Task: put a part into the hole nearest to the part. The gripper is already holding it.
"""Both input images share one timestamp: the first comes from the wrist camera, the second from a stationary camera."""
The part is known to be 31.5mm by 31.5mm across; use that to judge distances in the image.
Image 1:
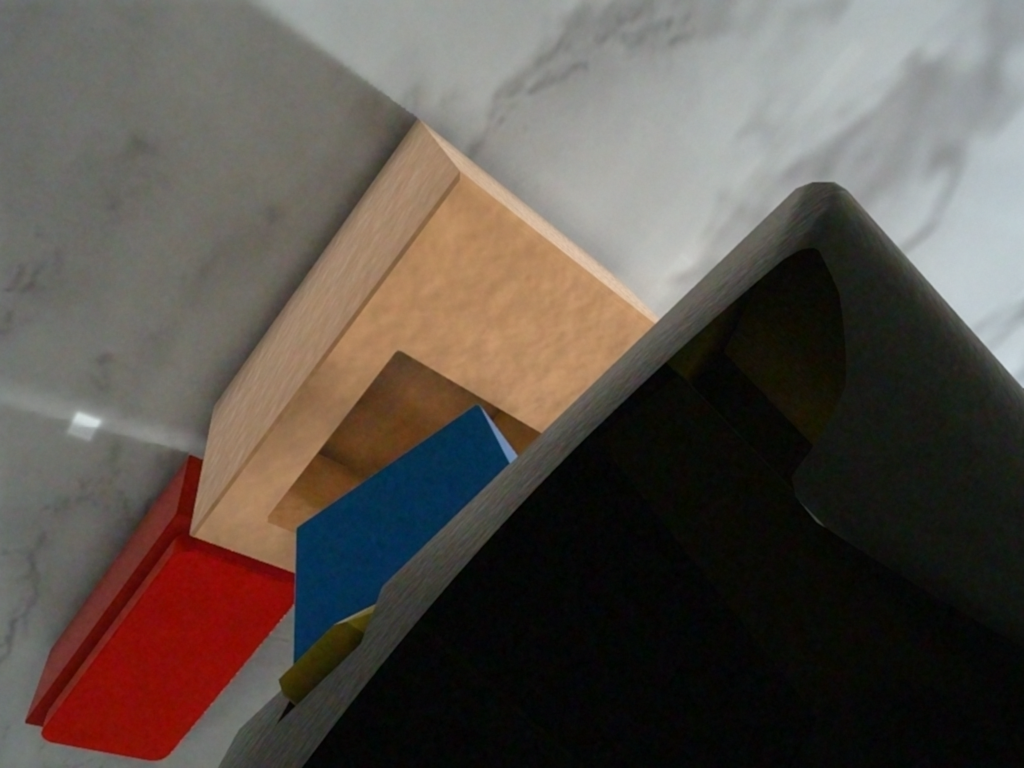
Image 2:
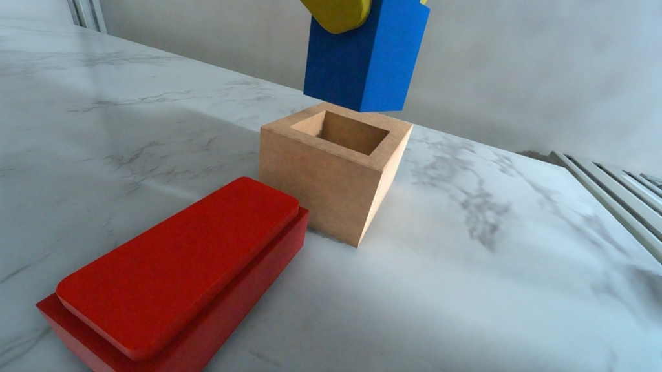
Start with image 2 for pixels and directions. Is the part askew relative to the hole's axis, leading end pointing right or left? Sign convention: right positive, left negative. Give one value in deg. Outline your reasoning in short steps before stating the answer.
Leading end at (353, 102)
30 mm back along its center line: (368, 22)
If it were straight, that would be at (371, 22)
The difference has a component of 2.9 px left
At about 2.64 px/mm, that's 2.9 / 2.64 = 1.1 mm
Its back end leans asin(1.1 / 30) = 2° that way, so its leading end points right
Final answer: 2
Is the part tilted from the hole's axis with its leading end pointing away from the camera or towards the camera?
Towards
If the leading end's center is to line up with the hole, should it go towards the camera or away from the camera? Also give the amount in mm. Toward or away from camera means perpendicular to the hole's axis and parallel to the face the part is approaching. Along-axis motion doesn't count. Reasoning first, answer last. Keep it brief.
Image 2: leading end at (353, 102), hole at (343, 129)
Image 1: leading end at (447, 534), hole at (423, 484)
Let g be the gap along the axis, d the offset away from image 2's camera, and s the offset to the right in image 2
s ≈ 1.6 mm
In image 2 it looks 12.0 mm out along the axis: 0.94 g + 0.34 d = 12.0
In image 1 it looks 8.2 mm out along the axis: 0.63 g - 0.68 d + 0.38 s = 8.2
Solving: g = 12.6 mm, d = 0.5 mm
Final answer: 0.5 mm towards
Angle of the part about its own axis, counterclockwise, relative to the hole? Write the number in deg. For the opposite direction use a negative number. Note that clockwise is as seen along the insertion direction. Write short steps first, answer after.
Across its leading end, its midline runs from (328, 95) to (383, 111)
Matched to the hole, that would run from (321, 95) to (388, 110)
So it's rolled about 20° clockwise
Final answer: -20
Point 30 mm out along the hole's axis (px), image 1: (458, 625)
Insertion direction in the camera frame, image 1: [-0.25, -0.50, 0.83]
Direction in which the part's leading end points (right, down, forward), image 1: [-0.26, -0.40, 0.88]
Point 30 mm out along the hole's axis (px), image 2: (359, 58)
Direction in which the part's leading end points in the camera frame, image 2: [-0.16, 0.88, 0.44]
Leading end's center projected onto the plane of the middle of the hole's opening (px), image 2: (347, 129)
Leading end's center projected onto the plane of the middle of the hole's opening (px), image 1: (433, 483)
